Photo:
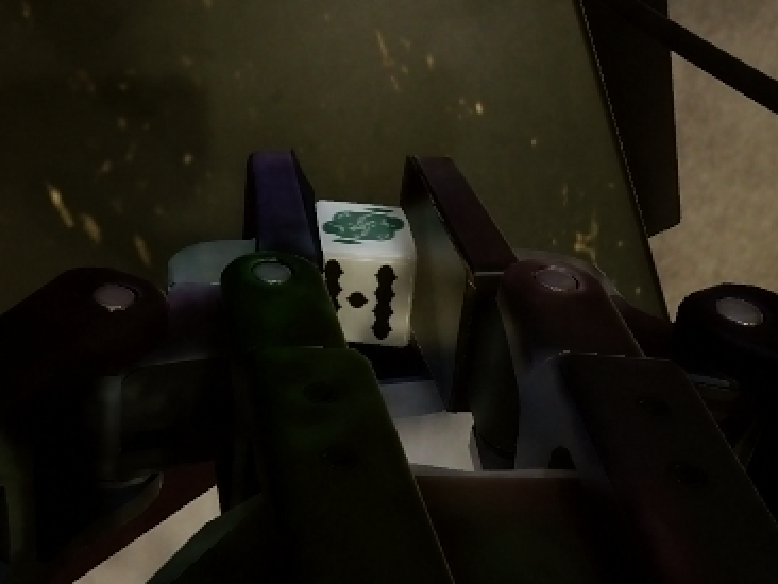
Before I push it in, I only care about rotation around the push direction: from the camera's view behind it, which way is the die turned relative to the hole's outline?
Clockwise
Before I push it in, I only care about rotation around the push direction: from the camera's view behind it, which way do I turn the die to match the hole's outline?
Counterclockwise
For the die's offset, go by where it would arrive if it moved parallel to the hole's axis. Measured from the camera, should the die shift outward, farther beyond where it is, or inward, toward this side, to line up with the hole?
Inward
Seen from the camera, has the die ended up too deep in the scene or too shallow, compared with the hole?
Too deep
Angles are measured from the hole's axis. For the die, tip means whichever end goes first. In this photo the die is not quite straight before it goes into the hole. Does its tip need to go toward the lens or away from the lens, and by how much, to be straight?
Toward the lens, 10.3°
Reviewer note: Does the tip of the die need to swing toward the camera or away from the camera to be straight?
The tip needs to swing 10.3° toward the camera.
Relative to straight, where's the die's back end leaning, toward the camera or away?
It's leaning toward the camera.
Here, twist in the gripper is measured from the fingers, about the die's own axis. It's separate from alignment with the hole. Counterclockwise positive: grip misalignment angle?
-11.5°
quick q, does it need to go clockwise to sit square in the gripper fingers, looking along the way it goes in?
no
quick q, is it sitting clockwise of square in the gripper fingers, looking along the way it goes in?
yes
